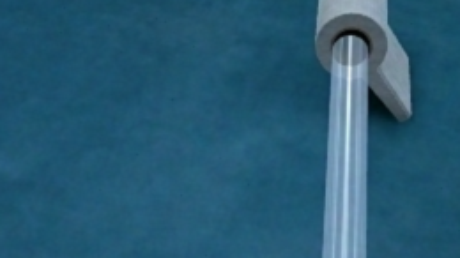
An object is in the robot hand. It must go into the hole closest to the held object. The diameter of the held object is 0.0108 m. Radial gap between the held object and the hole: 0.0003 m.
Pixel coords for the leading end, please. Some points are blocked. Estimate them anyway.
(350, 51)
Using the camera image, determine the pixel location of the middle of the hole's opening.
(351, 47)
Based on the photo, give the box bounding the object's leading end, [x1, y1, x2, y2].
[332, 35, 367, 66]
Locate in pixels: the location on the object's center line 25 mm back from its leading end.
(348, 104)
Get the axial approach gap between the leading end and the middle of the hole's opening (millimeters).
0.5
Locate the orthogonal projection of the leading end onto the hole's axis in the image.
(351, 48)
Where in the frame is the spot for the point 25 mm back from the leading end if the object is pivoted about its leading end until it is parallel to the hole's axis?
(348, 98)
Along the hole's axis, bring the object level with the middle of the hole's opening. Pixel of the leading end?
(350, 50)
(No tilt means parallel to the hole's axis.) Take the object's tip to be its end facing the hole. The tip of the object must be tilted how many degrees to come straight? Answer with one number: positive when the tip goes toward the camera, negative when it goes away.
-4.3°
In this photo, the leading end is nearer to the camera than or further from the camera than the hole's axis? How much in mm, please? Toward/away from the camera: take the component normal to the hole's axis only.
1.1 mm further
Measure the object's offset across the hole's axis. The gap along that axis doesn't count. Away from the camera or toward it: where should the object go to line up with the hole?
Toward it
